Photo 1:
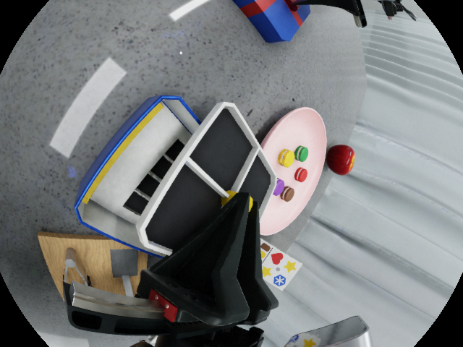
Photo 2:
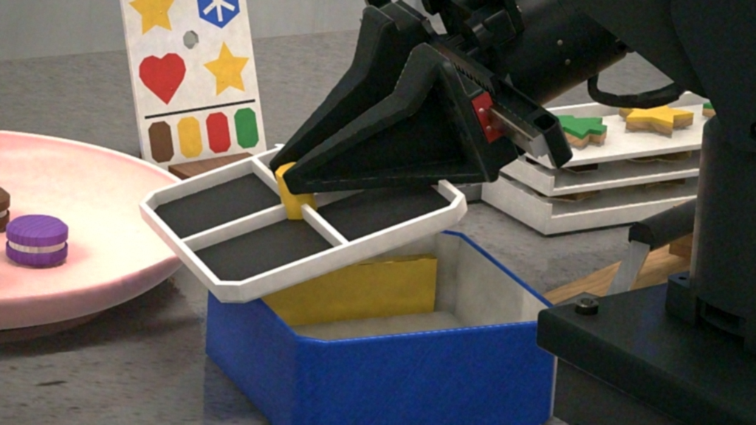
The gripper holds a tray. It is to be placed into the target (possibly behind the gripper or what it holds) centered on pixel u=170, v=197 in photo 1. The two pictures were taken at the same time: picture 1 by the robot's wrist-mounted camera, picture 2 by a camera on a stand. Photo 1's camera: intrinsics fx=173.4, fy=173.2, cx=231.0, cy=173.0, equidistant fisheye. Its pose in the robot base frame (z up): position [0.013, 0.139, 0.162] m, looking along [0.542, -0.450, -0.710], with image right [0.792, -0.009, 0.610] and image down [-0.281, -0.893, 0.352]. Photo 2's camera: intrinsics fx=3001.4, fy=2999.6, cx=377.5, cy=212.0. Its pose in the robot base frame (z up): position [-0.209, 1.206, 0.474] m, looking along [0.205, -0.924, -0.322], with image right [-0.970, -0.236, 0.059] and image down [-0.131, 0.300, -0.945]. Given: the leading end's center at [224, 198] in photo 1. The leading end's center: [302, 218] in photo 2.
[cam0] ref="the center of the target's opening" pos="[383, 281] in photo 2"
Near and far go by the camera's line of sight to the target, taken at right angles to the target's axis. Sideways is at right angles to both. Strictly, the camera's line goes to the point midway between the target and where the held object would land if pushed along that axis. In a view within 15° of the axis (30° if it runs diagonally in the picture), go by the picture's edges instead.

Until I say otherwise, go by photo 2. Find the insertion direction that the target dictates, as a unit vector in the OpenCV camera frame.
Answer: [-0.06, 0.94, 0.32]
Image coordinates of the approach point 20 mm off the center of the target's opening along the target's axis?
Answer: [386, 236]
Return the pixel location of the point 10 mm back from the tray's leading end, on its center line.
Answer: [297, 197]
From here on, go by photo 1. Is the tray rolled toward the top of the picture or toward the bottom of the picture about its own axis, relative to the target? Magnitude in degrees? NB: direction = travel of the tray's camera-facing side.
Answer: 0 degrees
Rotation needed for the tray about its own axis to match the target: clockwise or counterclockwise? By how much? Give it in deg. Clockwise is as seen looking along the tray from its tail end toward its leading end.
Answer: 0 degrees
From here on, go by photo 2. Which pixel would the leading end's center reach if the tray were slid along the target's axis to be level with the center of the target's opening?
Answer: [299, 266]
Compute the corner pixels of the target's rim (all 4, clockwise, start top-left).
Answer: [208, 247], [453, 227], [566, 317], [306, 342]
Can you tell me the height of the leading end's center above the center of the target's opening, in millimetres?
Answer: 21.2
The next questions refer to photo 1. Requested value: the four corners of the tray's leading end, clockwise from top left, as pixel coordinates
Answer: [220, 97], [271, 177], [228, 269], [128, 234]
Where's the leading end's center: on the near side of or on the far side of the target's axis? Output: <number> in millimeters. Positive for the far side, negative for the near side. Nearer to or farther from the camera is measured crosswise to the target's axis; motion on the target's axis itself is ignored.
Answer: +22.7
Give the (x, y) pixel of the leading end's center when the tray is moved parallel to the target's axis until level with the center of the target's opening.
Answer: [210, 187]
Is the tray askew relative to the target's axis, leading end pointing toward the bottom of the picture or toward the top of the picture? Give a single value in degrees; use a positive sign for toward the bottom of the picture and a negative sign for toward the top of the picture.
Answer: +15
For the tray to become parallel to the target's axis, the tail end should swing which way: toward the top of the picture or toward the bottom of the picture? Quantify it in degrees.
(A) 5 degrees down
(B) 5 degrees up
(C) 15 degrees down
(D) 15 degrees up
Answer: C
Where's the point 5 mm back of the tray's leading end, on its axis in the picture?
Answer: [229, 199]
